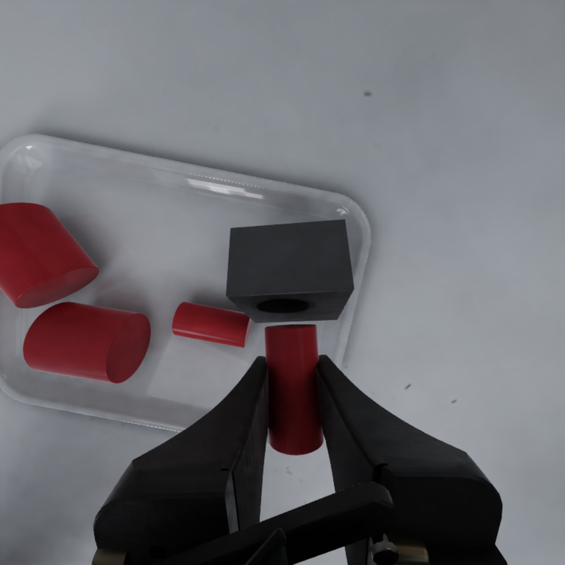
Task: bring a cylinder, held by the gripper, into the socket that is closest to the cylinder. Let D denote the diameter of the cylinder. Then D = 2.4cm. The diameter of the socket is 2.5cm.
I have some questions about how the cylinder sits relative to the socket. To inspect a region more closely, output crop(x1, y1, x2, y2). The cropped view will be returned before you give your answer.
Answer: crop(210, 250, 440, 480)
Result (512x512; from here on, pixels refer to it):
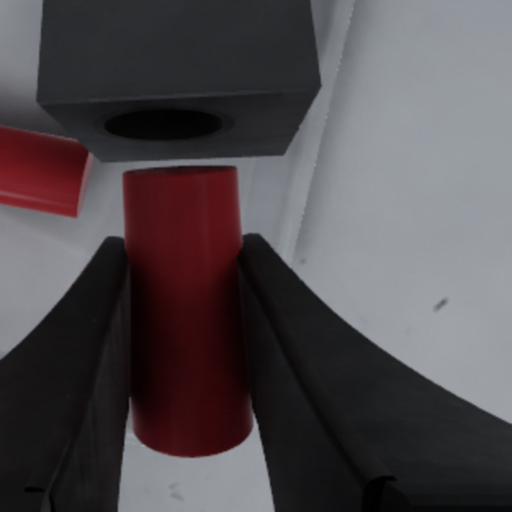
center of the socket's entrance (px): (163, 126)
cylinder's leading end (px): (179, 169)
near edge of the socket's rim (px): (162, 109)
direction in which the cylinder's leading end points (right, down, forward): [-0.05, -0.99, 0.12]
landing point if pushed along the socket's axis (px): (178, 129)
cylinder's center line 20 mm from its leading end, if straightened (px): (182, 272)
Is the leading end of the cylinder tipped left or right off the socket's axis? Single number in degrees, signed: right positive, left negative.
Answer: -1
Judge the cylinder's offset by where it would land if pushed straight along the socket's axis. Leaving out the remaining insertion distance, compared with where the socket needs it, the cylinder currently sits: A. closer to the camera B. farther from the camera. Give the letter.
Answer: B
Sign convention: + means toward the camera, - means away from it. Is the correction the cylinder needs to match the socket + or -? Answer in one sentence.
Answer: The correction is +.
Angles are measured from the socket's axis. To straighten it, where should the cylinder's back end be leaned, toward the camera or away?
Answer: It should be leaned toward the camera.
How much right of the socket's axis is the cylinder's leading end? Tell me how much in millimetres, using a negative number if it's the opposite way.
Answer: +3
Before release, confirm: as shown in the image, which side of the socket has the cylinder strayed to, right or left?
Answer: Right
